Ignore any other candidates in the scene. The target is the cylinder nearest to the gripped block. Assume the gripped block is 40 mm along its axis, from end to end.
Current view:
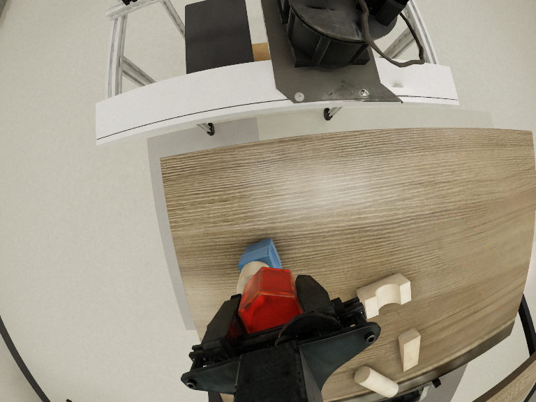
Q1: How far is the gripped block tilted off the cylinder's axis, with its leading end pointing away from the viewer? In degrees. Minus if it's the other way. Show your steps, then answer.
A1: Leading end at [271, 288]
30 mm back along its center line: [271, 309]
If it were straight, that would be at [271, 309]
The difference has a component of 0.3 px away from the viewer
At about 1.29 px/mm, that's 0.3 / 1.29 = 0.2 mm
Its back end leans asin(0.2 / 30) = 0° that way
=> 0
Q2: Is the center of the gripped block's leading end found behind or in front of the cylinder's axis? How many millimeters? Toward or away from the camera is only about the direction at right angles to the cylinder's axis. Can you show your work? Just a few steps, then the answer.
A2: Leading end at [271, 288], cylinder at [254, 291]
Gap along the axis ≈ 0.7 mm
Pushed straight on, it lands at [271, 288]
Its miss has a component of 4.0 px toward the viewer
Scale that way ≈ 1.15 px/mm
Offset = 4.0 / 1.15 = 3.5 mm
=> in front, 3.5 mm
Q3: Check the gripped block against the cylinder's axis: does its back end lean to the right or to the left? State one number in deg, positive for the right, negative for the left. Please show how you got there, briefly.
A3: Leading end at [271, 288]
30 mm back along its center line: [271, 309]
If it were straight, that would be at [271, 309]
The difference has a component of 0.1 px to the left
At about 1.56 px/mm, that's 0.1 / 1.56 = 0.1 mm
Its back end leans asin(0.1 / 30) = 0° that way
=> 0
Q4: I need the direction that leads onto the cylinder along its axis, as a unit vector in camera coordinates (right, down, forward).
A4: [0.00, -0.10, 1.00]
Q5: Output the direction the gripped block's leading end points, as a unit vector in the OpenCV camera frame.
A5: [0.01, -0.11, 0.99]
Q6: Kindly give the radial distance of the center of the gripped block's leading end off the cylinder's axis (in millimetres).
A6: 12.9 mm
